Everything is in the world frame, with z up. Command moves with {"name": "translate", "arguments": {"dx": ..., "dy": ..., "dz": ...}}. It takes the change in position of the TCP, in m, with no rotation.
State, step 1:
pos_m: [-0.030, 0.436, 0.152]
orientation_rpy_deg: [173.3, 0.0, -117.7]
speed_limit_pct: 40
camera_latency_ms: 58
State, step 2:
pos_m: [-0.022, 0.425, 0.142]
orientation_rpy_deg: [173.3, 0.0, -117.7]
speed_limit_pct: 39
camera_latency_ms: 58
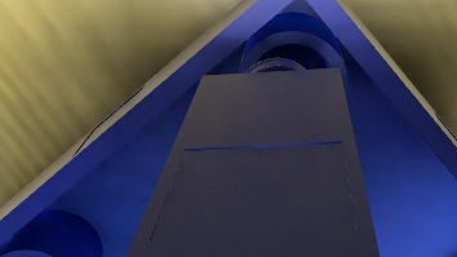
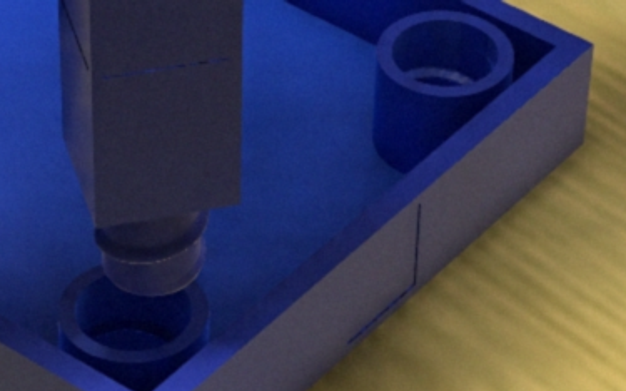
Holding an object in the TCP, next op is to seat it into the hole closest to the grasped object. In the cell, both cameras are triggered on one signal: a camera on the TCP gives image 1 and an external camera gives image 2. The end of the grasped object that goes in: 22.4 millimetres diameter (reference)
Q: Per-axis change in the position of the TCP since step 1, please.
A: [0.008, -0.011, -0.010]
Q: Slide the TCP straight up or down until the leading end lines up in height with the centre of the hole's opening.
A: {"name": "translate", "arguments": {"dx": 0.000, "dy": 0.000, "dz": -0.014}}
